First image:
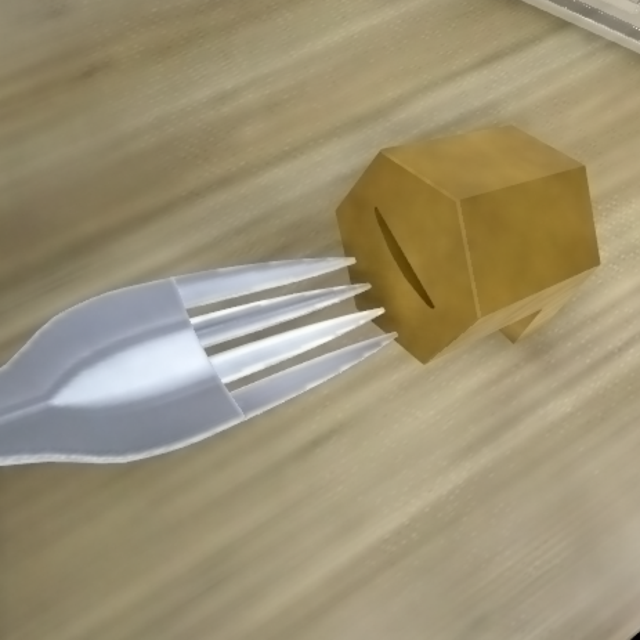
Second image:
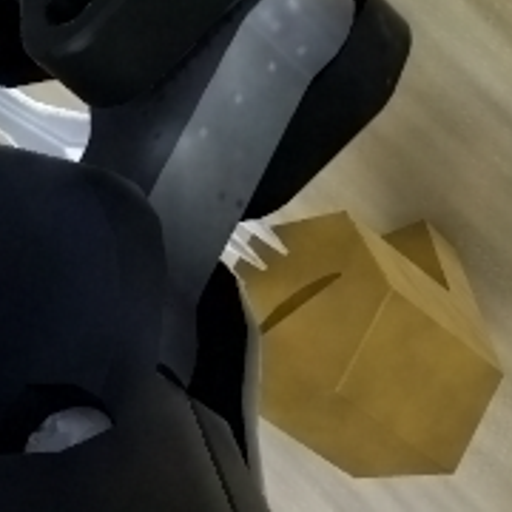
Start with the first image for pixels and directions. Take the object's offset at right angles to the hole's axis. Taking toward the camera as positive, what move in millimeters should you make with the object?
6.0 mm
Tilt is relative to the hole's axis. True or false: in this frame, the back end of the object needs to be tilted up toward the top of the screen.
False
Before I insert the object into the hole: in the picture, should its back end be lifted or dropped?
Dropped
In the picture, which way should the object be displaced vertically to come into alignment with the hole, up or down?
Up
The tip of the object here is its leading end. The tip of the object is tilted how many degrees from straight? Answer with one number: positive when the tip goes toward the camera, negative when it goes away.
-3°
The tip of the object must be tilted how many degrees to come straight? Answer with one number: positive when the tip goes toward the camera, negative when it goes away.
+3°
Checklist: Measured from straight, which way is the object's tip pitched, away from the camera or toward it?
The tip is pitched 3° away from the camera.
